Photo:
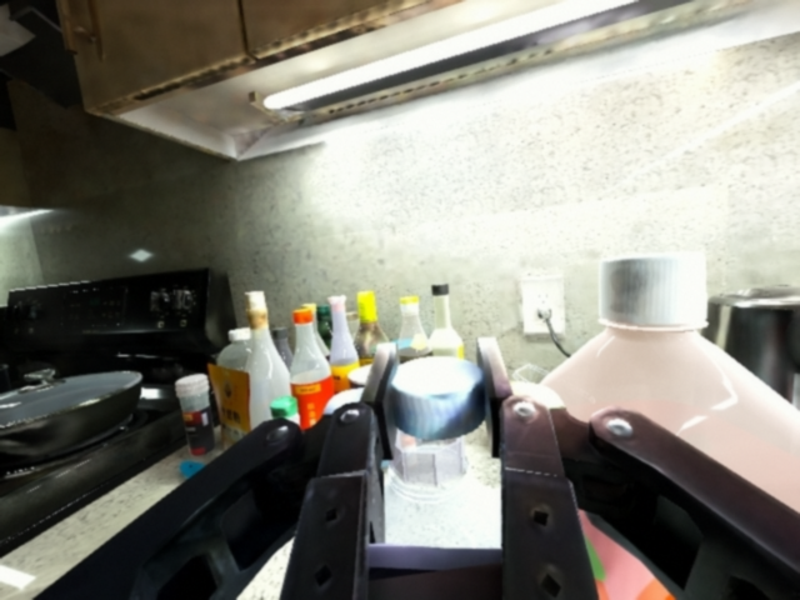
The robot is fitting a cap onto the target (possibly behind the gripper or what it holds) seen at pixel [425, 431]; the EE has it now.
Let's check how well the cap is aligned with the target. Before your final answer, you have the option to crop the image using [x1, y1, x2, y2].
[370, 310, 540, 480]
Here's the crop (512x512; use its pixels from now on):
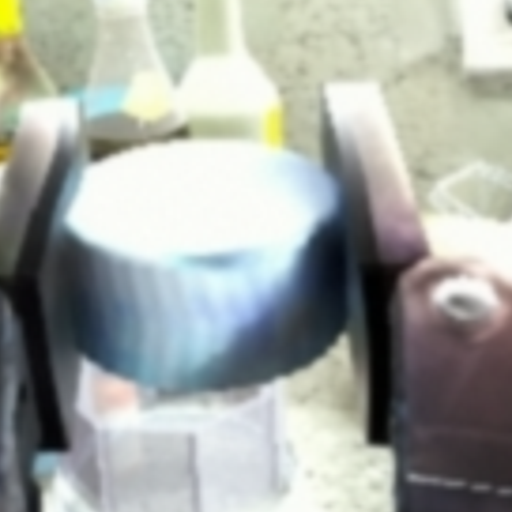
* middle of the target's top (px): [167, 367]
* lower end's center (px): [203, 306]
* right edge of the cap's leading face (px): [346, 297]
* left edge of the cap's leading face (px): [63, 314]
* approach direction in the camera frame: [0.09, 0.99, 0.11]
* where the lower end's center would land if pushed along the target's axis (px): [208, 363]
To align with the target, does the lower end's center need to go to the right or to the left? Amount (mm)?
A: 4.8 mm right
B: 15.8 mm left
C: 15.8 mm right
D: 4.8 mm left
D
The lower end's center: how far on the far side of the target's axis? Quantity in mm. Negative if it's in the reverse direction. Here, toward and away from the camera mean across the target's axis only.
0.3
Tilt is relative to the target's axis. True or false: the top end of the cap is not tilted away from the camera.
True
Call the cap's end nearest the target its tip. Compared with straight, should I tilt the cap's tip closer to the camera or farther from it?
Closer to the camera.
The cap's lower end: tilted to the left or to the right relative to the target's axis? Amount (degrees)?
0 degrees
